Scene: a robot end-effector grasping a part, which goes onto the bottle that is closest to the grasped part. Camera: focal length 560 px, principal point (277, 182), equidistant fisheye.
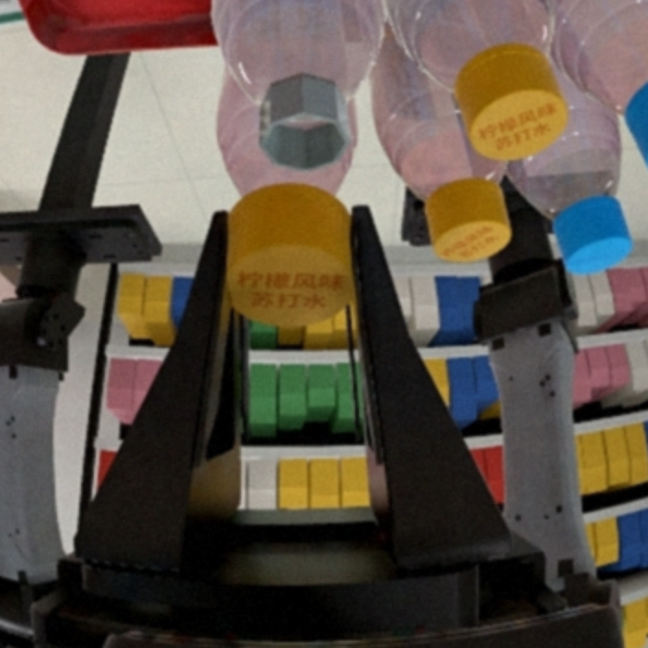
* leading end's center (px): (289, 231)
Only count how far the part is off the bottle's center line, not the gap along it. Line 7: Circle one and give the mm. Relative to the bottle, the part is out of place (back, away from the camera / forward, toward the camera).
Forward, toward the camera, 2 mm
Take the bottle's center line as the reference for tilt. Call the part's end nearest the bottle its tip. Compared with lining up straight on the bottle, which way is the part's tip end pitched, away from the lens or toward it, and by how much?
Away from the lens, 13.1°
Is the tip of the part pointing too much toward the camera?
No
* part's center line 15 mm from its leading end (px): (289, 278)
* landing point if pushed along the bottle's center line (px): (287, 139)
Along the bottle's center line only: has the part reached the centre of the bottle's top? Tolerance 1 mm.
no
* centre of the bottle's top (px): (305, 144)
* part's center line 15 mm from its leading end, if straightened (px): (289, 286)
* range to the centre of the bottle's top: 15.7 cm
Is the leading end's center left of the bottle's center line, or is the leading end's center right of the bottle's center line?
left
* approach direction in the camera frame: [0.00, -0.80, 0.60]
